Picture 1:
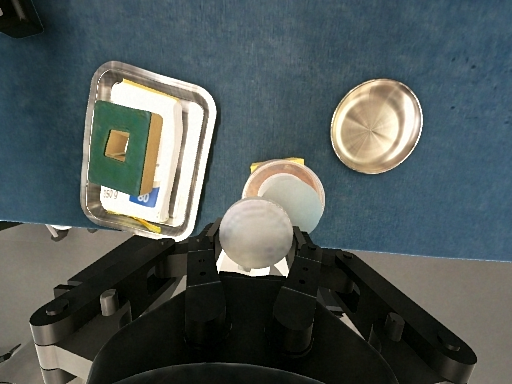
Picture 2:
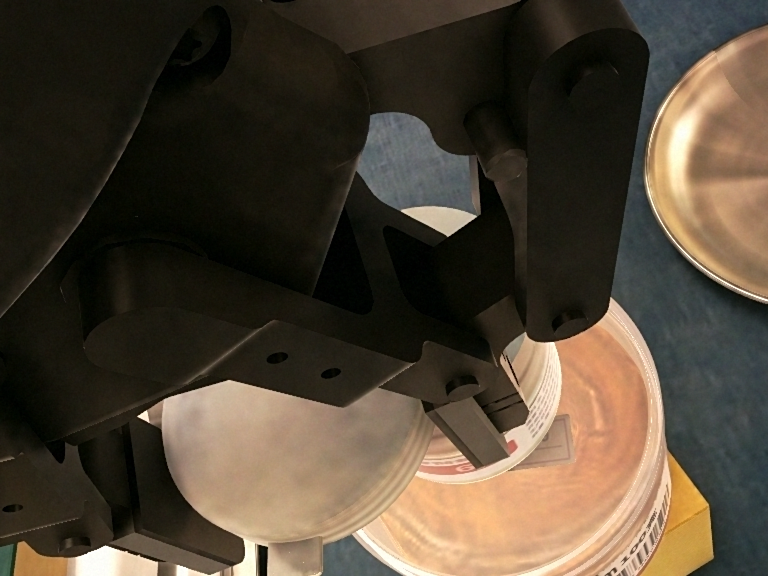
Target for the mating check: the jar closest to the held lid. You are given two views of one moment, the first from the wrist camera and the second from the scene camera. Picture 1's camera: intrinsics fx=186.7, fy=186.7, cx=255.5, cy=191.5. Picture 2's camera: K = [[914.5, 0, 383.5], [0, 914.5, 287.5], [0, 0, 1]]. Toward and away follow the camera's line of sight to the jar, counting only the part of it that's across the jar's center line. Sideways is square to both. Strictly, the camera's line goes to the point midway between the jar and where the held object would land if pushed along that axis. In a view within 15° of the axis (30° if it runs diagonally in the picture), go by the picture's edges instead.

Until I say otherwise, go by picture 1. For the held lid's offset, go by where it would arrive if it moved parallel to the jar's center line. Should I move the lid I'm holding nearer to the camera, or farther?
I should move it nearer.

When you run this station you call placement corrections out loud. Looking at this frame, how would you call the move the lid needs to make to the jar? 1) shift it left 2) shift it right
2

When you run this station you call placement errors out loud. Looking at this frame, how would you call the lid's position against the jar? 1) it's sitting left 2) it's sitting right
1
